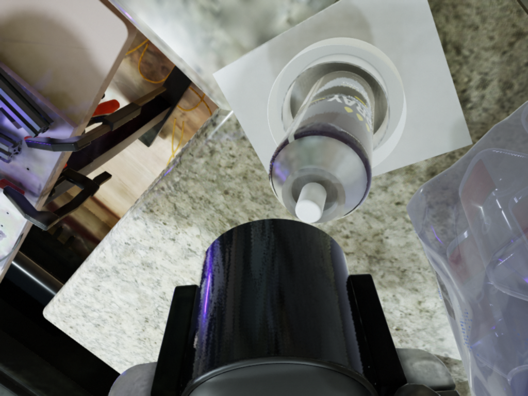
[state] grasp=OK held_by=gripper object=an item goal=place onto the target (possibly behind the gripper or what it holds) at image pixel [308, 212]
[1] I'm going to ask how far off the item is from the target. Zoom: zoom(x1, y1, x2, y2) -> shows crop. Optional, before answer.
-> zoom(150, 146, 400, 396)
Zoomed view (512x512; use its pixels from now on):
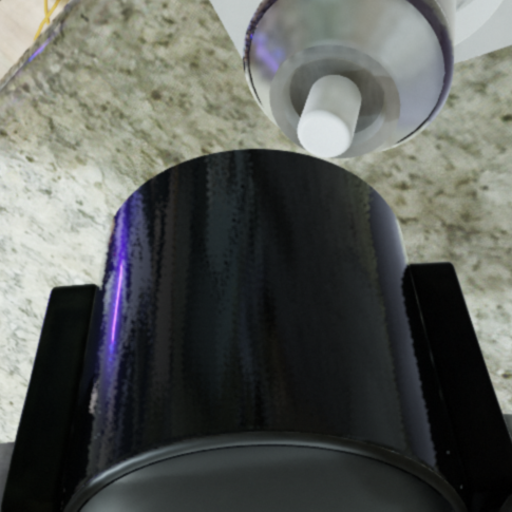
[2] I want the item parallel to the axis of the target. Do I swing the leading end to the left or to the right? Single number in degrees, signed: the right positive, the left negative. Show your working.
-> Leading end at (253, 264)
30 mm back along its center line: (259, 422)
If it were straight, that would be at (203, 406)
The difference has a component of 57.7 px to the right
At about 7.09 px/mm, that's 57.7 / 7.09 = 8.1 mm
Its back end leans asin(8.1 / 30) = 16° that way, so its leading end points to the left
Answer: 16
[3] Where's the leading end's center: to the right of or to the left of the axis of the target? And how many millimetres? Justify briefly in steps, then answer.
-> Leading end at (253, 264), target at (323, 136)
Gap along the axis ≈ 39.0 mm
Pushed straight on, it lands at (295, 142)
Its miss has a component of 24.7 px to the left
Scale that way ≈ 4.69 px/mm
Offset = 24.7 / 4.69 = 5.3 mm
Answer: left, 5.3 mm
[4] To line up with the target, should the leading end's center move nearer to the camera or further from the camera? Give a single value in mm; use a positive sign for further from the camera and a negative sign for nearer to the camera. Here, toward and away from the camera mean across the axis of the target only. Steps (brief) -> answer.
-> Leading end at (253, 264), target at (323, 136)
Gap along the axis ≈ 39.0 mm
Pushed straight on, it lands at (295, 142)
Its miss has a component of 14.3 px further from the camera
Scale that way ≈ 3.84 px/mm
Offset = 14.3 / 3.84 = 3.7 mm
Answer: -3.7
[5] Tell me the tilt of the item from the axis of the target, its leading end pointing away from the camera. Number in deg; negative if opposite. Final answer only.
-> -1
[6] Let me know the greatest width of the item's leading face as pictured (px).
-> 299 px
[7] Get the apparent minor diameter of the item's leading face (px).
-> 208 px
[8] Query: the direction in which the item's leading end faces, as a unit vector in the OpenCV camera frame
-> [0.00, -0.59, 0.81]
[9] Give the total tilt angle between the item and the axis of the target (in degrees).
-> 16°
